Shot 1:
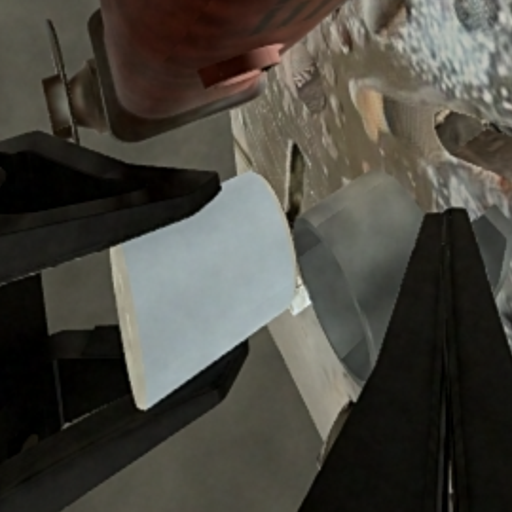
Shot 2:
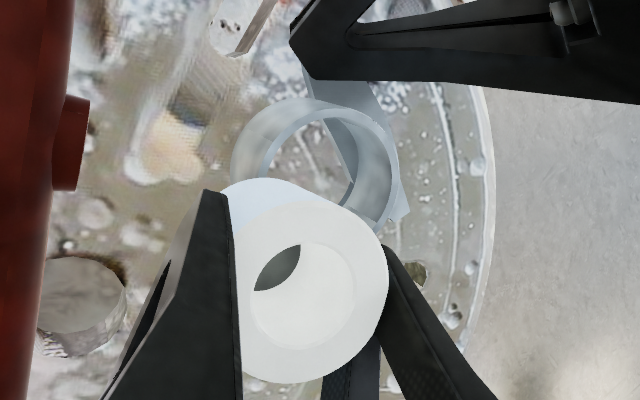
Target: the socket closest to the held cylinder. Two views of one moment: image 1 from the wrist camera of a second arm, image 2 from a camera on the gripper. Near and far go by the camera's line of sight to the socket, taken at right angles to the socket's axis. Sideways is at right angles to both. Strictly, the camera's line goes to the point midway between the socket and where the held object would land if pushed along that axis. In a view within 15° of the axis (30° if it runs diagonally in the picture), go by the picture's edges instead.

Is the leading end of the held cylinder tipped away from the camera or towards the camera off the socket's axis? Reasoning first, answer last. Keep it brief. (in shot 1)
If it were straight, the held cylinder would be seen about 80° from end-on
It's seen about 74° from end-on
Its back end leans 80 - 74 = 6° towards the camera, so its leading end points away from the camera
Final answer: Away
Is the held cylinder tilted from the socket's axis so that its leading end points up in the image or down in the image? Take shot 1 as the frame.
Down
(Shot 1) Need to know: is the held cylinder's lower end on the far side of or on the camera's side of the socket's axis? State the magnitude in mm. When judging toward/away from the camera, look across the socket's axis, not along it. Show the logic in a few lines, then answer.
Shot 1: leading end at [270, 233], socket at [329, 298]
Shot 2: leading end at [260, 250], socket at [331, 187]
Let g be the gap along the axis, d the offset away from shot 1's camera, and s the offset downward in shot 1
s ≈ -20.7 mm
In shot 1 it looks 6.6 mm out along the axis: 0.97 g + 0.23 d + 0.02 s = 6.6
In shot 2 it looks 21.0 mm across the axis (down is positive): 0.82 d - 0.58 s = 21.0
Solving: g = 4.6 mm, d = 11.0 mm
Final answer: 11.0 mm to the far side
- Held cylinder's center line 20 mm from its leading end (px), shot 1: [186, 281]
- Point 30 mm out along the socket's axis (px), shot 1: [190, 413]
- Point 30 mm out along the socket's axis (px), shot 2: [394, 224]
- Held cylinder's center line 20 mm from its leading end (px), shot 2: [285, 275]
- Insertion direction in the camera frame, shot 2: [-0.40, -0.27, 0.87]
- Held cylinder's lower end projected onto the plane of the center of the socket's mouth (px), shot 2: [254, 243]
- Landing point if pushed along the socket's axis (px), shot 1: [286, 223]
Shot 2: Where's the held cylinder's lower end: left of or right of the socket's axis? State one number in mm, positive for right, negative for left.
-20.4
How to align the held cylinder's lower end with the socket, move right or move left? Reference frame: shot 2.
Right
